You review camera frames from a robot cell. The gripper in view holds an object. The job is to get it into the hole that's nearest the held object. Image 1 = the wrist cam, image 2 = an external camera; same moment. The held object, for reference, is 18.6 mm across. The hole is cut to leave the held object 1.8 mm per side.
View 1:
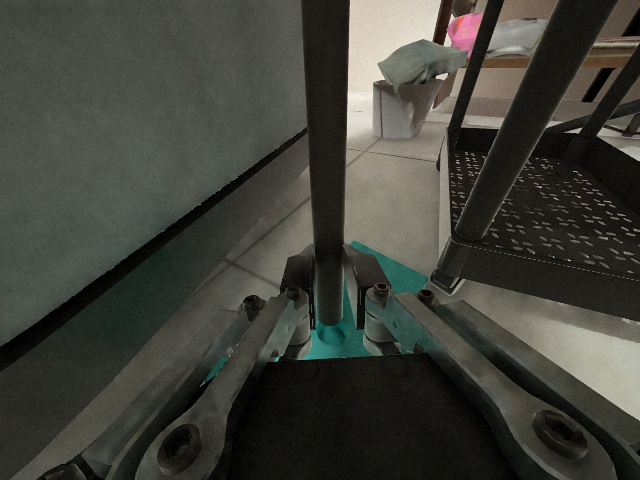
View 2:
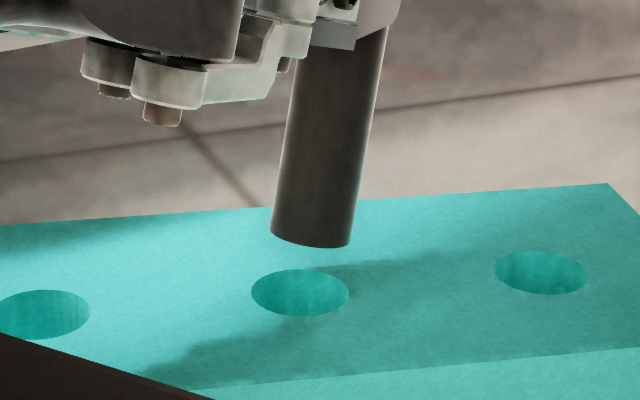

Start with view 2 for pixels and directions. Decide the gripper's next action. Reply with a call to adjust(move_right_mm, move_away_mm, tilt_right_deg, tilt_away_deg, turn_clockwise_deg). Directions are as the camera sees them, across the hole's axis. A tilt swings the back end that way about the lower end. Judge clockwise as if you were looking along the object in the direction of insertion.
adjust(-1.8, -4.1, -8, -10, 0)
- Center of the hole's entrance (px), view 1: [331, 330]
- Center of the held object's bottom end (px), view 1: [329, 315]
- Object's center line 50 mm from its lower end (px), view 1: [328, 257]
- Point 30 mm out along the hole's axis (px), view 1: [330, 307]
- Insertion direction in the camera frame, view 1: [0.04, 0.76, 0.65]
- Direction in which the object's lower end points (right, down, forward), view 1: [0.03, 0.89, 0.46]
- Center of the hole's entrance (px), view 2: [300, 292]
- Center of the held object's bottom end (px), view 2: [309, 235]
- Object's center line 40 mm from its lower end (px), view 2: [339, 63]
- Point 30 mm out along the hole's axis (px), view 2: [302, 171]
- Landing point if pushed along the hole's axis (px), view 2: [308, 283]
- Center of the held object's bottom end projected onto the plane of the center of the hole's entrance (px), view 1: [329, 324]
